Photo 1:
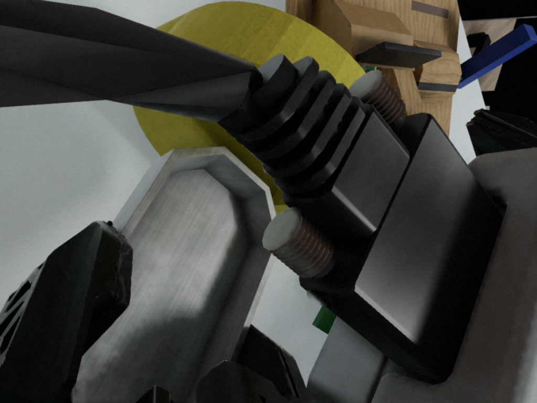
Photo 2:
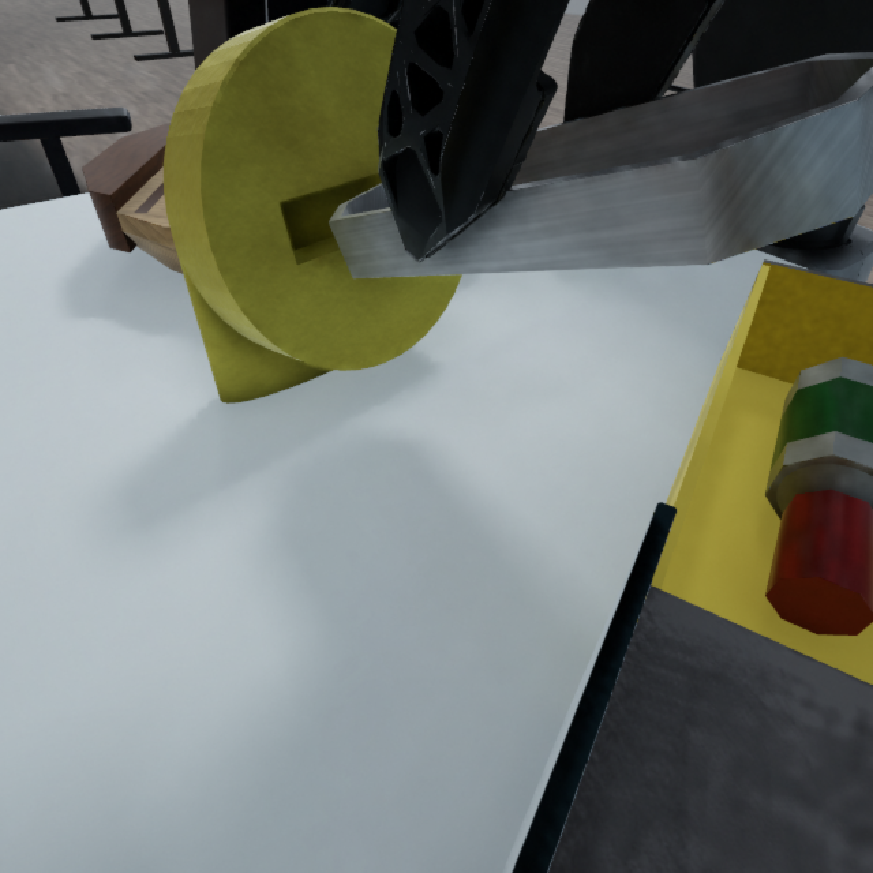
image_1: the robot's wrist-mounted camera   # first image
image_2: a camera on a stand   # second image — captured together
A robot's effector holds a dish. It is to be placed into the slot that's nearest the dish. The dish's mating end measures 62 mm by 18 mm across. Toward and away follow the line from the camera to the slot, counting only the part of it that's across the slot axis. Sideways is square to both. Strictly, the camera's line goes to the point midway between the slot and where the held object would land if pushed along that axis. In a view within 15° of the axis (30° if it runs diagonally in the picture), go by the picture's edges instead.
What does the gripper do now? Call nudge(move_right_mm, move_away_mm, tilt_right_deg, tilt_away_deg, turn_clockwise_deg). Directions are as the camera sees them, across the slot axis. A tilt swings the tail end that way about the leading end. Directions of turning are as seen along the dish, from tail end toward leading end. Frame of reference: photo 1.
nudge(-0.1, -2.6, -4, 6, 8)
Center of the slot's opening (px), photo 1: (242, 160)
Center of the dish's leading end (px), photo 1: (235, 172)
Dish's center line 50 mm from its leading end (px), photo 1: (186, 269)
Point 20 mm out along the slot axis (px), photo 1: (221, 195)
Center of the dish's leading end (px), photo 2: (379, 215)
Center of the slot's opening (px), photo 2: (364, 209)
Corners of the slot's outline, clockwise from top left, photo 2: (279, 202), (425, 159), (433, 214), (297, 265)
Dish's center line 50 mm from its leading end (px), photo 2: (485, 197)
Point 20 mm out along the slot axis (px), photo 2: (402, 211)
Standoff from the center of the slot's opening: 5.8 mm
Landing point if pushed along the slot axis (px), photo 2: (369, 214)
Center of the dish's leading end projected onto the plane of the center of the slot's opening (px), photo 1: (241, 163)
